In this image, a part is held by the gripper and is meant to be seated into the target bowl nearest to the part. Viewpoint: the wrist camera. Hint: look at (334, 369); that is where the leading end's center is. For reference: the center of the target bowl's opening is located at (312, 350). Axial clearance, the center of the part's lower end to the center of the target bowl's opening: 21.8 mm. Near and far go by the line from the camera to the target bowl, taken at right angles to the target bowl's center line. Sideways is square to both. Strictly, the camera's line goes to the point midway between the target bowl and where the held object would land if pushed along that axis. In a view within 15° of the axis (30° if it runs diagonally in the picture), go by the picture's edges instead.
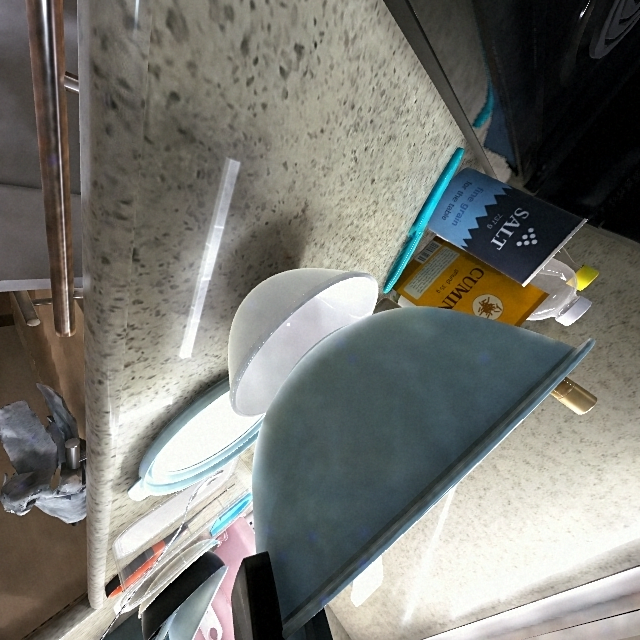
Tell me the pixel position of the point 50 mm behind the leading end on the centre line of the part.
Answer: (388, 433)
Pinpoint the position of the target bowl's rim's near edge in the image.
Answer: (282, 320)
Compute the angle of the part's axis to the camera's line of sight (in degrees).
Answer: 65°
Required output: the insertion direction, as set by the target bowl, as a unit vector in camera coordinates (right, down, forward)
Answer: [-0.68, -0.62, 0.40]
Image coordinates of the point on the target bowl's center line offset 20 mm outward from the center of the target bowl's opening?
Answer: (332, 370)
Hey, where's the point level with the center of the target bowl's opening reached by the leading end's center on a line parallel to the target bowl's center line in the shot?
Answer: (312, 347)
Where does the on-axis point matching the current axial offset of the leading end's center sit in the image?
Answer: (334, 372)
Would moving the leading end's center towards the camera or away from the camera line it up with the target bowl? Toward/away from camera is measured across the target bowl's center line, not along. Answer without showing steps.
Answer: Away
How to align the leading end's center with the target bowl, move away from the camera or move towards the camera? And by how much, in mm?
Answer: Away, 5.0 mm
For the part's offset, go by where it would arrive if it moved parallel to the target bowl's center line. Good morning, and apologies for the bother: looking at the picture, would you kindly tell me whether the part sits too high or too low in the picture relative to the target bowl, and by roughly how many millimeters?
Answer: Too high, by 1.2 mm
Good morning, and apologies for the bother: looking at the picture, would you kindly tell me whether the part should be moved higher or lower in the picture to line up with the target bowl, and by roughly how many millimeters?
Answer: Lower, by 1.2 mm
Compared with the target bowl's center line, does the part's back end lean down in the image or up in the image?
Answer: Down
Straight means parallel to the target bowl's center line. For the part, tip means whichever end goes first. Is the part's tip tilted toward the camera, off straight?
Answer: No.
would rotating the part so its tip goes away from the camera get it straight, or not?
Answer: no
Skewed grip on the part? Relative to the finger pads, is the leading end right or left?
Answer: Left
